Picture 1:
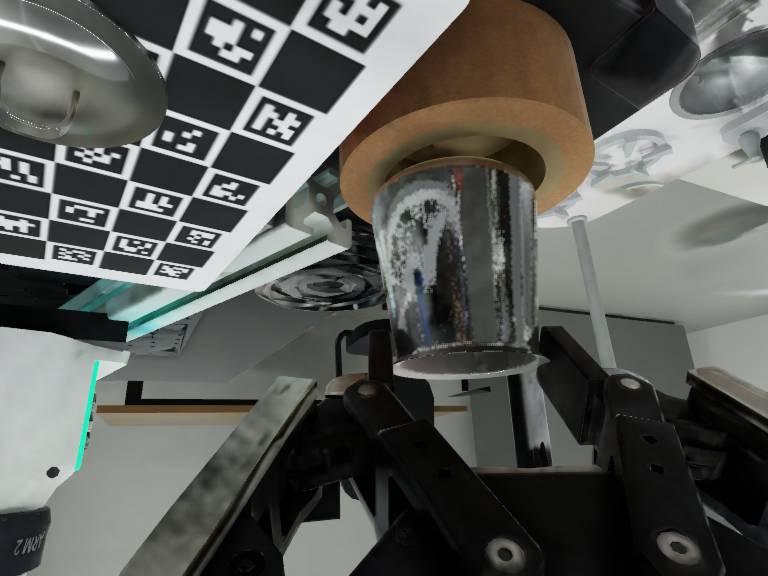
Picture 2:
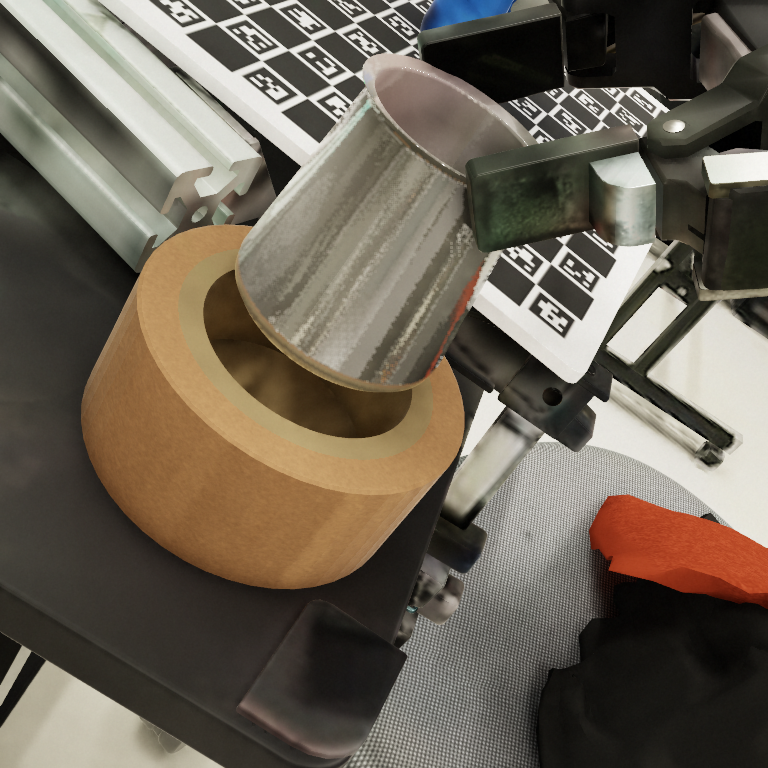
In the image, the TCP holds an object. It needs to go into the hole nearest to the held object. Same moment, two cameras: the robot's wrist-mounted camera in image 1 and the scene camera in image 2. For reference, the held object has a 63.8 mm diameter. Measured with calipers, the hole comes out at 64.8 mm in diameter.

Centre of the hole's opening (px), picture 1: [463, 185]
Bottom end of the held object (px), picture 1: [450, 196]
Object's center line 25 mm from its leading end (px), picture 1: [454, 254]
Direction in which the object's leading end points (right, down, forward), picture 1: [-0.02, -0.94, 0.34]
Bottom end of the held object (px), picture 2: [331, 318]
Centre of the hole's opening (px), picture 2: [312, 347]
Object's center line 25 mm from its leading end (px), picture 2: [375, 251]
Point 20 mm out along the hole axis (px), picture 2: [345, 296]
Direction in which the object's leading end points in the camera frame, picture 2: [-0.49, 0.67, 0.56]
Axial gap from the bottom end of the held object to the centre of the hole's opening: 6.9 mm
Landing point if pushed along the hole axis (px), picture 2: [320, 335]
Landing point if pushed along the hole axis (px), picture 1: [449, 181]
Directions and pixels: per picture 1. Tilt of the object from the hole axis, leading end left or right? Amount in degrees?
1° right
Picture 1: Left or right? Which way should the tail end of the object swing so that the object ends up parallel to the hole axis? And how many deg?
1° right
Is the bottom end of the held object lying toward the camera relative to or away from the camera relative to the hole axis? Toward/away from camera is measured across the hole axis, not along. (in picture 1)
Toward
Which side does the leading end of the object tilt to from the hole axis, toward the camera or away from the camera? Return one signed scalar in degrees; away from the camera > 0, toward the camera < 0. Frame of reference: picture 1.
1
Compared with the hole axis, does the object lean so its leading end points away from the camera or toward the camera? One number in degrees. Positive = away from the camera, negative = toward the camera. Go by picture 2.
-1
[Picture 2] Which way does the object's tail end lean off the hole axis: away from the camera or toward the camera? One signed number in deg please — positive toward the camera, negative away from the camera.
-1
